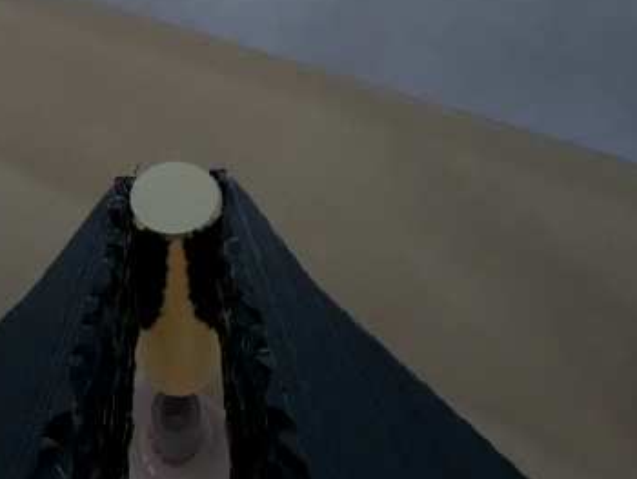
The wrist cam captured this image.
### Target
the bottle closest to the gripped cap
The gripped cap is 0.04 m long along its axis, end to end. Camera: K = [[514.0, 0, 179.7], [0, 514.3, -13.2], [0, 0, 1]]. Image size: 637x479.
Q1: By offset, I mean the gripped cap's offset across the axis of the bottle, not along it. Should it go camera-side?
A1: Yes.

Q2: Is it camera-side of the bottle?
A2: No.

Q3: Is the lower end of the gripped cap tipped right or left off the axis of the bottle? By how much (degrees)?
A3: 0.9° right

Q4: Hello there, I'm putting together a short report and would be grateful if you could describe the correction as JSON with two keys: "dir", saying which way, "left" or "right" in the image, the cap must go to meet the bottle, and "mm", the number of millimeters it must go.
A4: {"dir": "left", "mm": 0.9}

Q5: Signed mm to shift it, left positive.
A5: 0.9 mm
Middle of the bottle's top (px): [176, 411]
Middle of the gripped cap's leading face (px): [179, 345]
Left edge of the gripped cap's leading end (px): [136, 346]
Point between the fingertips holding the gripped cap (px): [175, 203]
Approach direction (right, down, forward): [0.01, 0.88, 0.47]
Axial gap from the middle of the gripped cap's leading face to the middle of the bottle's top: 18.2 mm
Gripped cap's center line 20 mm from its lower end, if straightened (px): [179, 278]
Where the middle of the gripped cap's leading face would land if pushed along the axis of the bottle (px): [180, 395]
